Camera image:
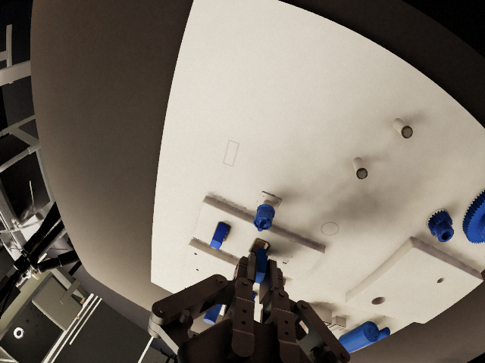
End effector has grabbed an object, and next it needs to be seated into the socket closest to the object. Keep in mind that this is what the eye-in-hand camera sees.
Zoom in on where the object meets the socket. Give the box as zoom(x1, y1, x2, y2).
zoom(210, 200, 310, 300)
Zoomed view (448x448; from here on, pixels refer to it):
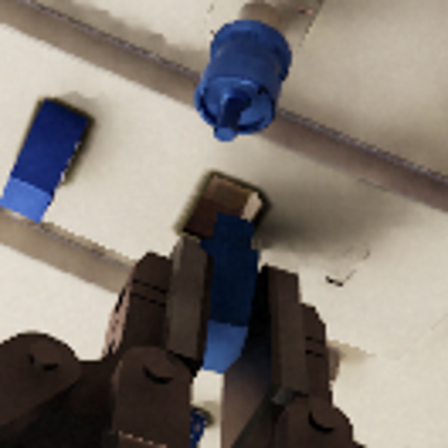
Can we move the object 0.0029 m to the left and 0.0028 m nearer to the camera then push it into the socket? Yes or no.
No. Tilt the object's back end 4° to the left and 6° nearer to the camera, pivoting on its leading end. Twist it 13° clockwise, as seen from its back end. Then make that move, and guide it straight in.
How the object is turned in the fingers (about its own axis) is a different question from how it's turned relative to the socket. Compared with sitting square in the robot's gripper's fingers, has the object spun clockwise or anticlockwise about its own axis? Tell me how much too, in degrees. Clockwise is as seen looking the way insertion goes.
Anticlockwise, 14°
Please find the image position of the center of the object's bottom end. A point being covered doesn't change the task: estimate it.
(231, 238)
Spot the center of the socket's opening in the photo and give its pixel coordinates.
(223, 215)
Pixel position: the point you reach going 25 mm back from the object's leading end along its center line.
(209, 343)
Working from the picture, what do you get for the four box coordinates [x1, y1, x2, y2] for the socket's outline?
[183, 176, 261, 247]
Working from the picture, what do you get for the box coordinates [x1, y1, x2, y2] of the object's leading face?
[208, 212, 254, 260]
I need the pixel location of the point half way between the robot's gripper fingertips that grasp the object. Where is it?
(218, 309)
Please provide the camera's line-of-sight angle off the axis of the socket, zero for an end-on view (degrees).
49°
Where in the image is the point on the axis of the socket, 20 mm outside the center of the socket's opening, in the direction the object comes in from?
(200, 289)
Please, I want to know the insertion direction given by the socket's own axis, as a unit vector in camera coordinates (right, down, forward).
[0.26, -0.51, 0.82]
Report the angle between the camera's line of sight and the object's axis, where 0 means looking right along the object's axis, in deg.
56°
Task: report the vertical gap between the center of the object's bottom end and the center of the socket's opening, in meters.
0.0030 m
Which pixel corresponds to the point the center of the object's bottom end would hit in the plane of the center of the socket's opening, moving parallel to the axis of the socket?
(234, 227)
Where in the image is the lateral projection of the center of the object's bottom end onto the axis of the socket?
(219, 225)
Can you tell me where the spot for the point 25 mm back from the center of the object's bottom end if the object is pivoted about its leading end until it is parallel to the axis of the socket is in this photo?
(203, 334)
